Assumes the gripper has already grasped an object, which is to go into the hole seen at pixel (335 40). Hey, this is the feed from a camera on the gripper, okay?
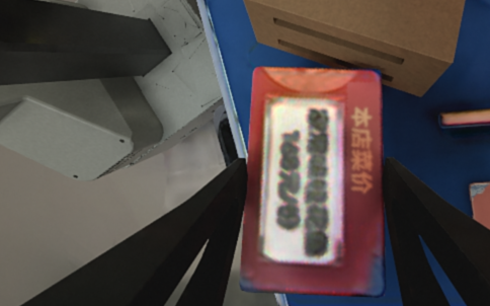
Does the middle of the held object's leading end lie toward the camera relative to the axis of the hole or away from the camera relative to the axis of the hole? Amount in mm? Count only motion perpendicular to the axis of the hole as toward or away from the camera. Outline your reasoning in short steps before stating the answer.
Leading end at x=317, y=67, hole at x=335, y=40
Gap along the axis ≈ 11.8 mm
Pushed straight in, it lands at x=326, y=46
Its miss has a component of 9.3 px away from the camera
Scale that way ≈ 1.21 px/mm
Offset = 9.3 / 1.21 = 7.7 mm
Answer: Away, 7.7 mm
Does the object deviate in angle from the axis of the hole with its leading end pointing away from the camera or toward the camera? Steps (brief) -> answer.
If it were straight, the object would be seen about 63° from end-on
It's seen about 77° from end-on
Its tail end leans 77 - 63 = 14° away from the camera, so its leading end points toward the camera
Answer: Toward
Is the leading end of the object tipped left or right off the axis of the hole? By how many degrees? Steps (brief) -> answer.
Leading end at x=317, y=67
50 mm back along its center line: x=314, y=187
If it were straight, that would be at x=268, y=179
The difference has a component of 47.4 px right
At about 2.59 px/mm, that's 47.4 / 2.59 = 18.3 mm
Its tail end leans asin(18.3 / 50) = 21° that way, so its leading end points left
Answer: Left, 21°
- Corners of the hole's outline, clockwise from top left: x=272, y=17, x=404, y=59, x=401, y=65, x=274, y=24
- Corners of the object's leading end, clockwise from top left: x=254, y=66, x=379, y=68, x=379, y=69, x=256, y=67
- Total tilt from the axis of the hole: 25°
